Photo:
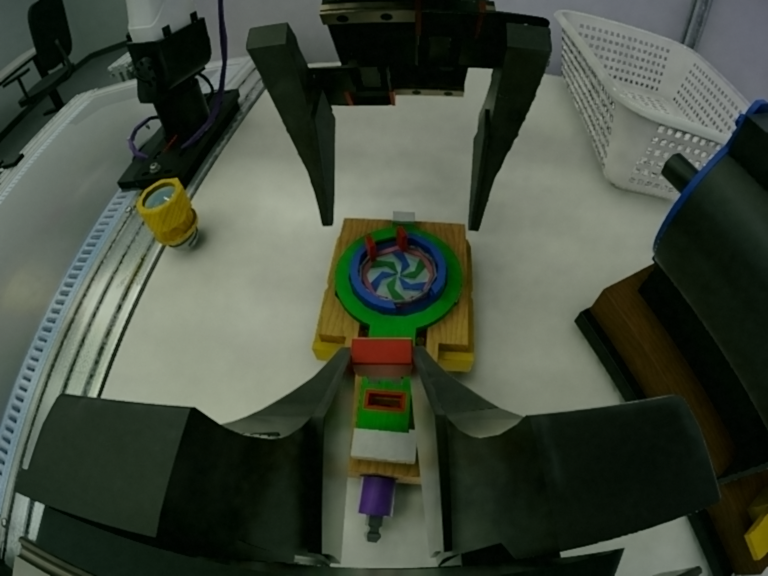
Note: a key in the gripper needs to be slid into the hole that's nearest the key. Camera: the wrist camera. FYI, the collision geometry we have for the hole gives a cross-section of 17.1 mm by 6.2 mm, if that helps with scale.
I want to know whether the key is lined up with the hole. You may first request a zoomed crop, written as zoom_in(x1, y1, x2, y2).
zoom_in(320, 300, 460, 440)
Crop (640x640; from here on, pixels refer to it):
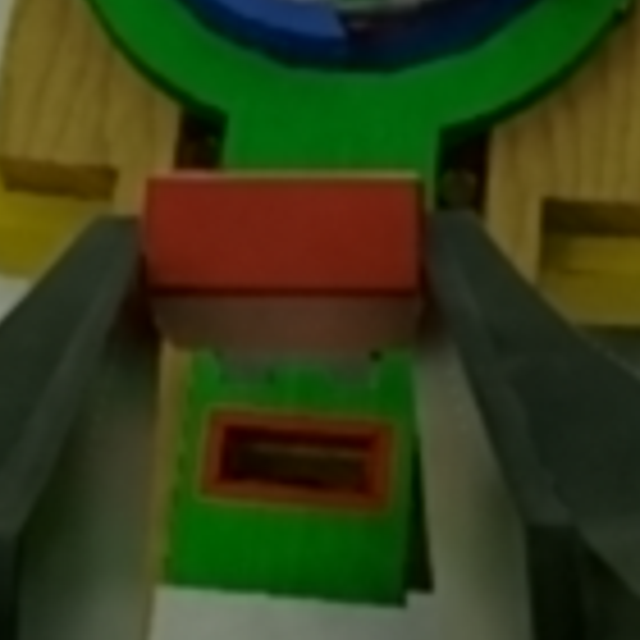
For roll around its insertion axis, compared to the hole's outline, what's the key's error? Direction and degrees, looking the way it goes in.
Counterclockwise 4.7°
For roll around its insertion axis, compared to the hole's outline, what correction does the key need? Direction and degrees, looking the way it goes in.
Clockwise 4.7°
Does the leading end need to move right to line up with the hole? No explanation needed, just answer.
no
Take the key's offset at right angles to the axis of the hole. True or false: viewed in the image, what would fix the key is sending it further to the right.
False
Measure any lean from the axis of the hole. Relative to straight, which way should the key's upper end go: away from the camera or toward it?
Its upper end should go away from the camera.
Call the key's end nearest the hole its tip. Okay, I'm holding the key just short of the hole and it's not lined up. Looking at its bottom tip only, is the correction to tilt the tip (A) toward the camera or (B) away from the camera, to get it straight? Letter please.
A
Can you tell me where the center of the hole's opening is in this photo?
[297, 459]
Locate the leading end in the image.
[301, 370]
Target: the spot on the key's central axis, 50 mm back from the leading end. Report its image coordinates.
[284, 239]
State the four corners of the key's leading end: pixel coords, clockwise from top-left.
[233, 354], [370, 355], [370, 386], [232, 385]
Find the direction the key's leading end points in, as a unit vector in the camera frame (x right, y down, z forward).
[0.03, 0.43, 0.90]
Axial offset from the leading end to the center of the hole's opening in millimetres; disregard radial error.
29 mm
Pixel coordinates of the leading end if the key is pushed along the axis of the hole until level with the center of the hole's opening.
[310, 456]
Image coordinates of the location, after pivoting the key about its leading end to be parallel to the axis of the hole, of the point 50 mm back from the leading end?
[279, 147]
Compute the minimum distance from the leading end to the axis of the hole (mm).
2 mm
